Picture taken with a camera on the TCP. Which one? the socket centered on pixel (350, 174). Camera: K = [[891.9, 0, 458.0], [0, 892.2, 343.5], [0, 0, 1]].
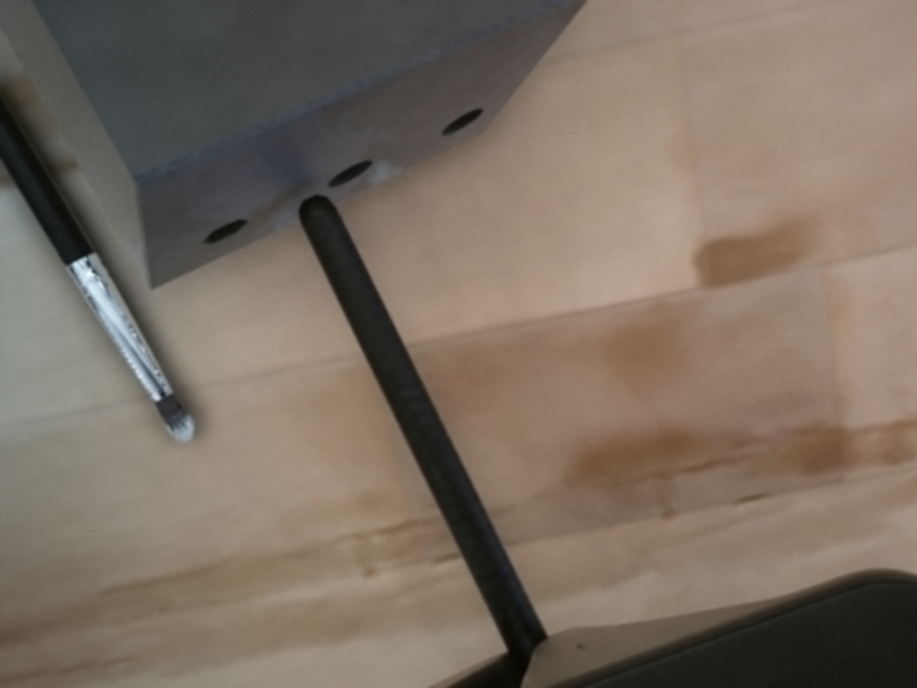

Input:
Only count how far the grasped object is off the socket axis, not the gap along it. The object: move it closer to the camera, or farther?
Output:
Farther
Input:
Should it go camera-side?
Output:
No.
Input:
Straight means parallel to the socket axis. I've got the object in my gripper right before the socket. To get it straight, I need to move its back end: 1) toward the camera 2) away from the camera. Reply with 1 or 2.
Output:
1
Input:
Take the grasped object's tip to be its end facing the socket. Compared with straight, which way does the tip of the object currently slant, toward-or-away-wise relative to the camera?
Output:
Toward the camera
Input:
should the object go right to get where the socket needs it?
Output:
yes
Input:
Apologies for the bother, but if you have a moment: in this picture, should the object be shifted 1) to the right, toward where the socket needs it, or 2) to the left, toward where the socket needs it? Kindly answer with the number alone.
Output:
1
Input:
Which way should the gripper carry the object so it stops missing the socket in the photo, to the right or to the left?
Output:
It should carry it to the right.
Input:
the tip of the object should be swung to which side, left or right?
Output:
left
